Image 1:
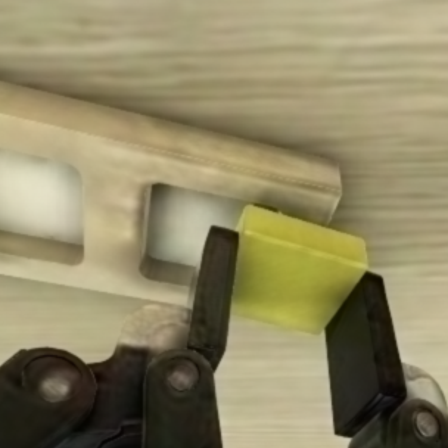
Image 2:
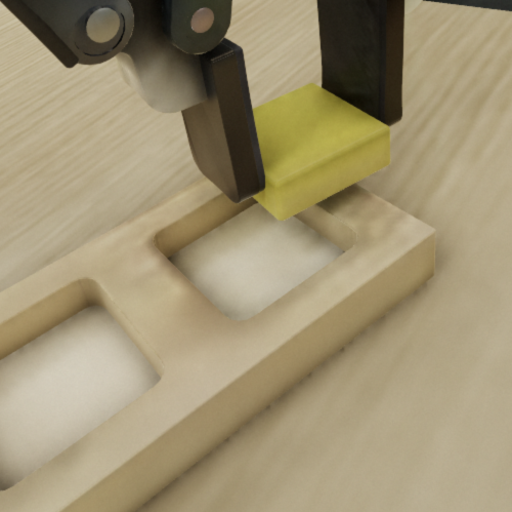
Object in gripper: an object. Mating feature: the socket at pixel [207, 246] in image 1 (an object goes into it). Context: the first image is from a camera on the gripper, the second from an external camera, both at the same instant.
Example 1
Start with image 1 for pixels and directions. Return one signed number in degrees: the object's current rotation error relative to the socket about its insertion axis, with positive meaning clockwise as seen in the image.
5.8
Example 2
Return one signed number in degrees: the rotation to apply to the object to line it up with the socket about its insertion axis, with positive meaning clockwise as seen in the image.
-5.8
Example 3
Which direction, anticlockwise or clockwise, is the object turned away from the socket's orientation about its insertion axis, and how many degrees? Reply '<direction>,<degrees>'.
clockwise,5.8
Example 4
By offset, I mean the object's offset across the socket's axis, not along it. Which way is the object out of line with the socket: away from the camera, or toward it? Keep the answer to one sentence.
It is out of line toward the camera.
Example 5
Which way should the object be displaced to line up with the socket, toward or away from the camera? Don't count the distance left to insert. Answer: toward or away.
away
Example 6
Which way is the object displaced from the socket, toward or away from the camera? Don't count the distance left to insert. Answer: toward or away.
toward
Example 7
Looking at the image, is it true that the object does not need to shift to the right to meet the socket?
Yes
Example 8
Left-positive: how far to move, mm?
21.5 mm
